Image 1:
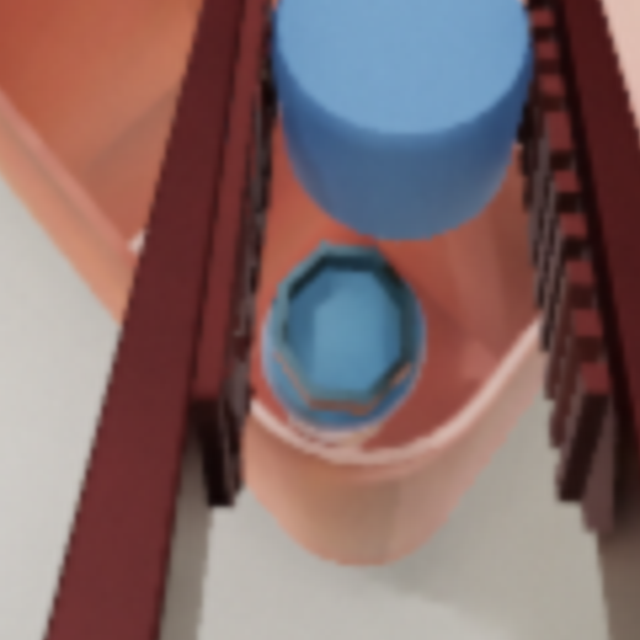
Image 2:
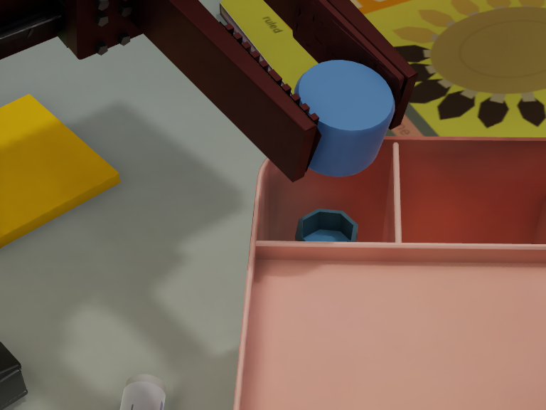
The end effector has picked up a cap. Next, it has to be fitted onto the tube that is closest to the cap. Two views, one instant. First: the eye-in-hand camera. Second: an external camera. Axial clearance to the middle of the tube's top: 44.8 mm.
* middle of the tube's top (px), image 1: (345, 319)
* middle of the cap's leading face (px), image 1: (396, 138)
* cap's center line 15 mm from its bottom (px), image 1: (400, 57)
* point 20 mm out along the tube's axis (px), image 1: (346, 278)
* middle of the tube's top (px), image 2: (326, 230)
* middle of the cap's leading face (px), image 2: (333, 144)
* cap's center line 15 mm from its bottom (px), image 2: (342, 109)
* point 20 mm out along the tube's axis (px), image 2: (327, 184)
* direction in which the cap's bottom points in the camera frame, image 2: [-0.12, 0.60, 0.79]
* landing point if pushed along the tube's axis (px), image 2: (330, 252)
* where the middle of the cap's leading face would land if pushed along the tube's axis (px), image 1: (383, 255)
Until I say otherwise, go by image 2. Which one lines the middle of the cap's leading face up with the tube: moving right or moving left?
left
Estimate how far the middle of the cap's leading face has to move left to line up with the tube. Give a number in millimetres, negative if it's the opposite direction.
2
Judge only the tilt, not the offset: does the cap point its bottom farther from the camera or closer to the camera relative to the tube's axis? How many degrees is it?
9 degrees farther
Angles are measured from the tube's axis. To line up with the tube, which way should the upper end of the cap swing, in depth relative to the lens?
Away from the lens
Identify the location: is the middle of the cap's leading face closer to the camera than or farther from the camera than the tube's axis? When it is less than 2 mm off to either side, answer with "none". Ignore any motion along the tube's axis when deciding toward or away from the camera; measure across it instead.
closer
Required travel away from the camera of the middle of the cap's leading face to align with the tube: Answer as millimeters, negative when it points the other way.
10
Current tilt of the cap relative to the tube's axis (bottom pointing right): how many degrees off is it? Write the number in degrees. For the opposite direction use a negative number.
-9
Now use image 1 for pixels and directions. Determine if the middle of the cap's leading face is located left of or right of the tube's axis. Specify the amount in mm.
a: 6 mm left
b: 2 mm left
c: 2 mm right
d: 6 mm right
d
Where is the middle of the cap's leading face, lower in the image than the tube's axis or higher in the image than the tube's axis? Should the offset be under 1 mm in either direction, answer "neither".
higher
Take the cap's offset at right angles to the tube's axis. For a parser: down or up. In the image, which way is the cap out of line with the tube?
up
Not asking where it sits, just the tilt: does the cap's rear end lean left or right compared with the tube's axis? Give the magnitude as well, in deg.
1 degree left
